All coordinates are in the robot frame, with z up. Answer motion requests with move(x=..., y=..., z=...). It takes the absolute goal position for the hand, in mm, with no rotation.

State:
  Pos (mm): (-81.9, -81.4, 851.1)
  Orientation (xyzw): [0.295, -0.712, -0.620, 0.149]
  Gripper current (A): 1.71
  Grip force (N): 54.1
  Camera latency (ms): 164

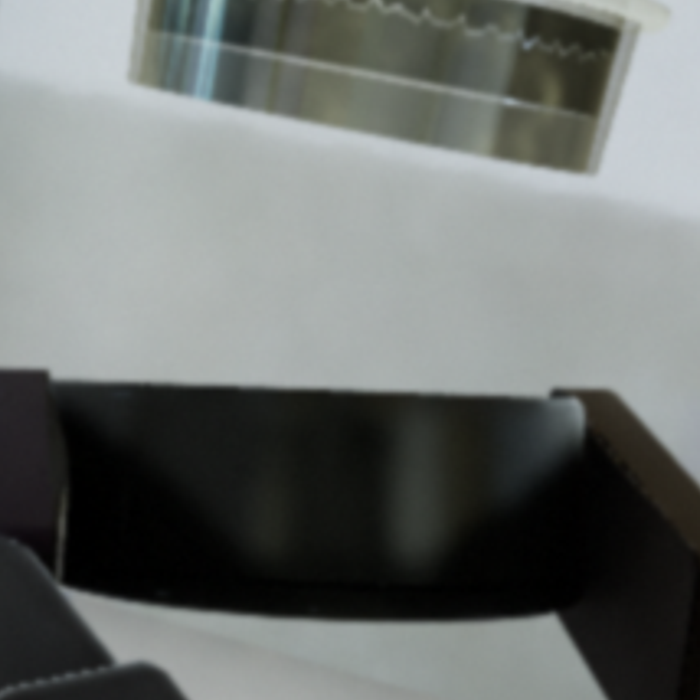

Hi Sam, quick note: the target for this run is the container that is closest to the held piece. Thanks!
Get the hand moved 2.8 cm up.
move(x=-81.9, y=-81.4, z=879.1)
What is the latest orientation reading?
[0.295, -0.712, -0.620, 0.149]
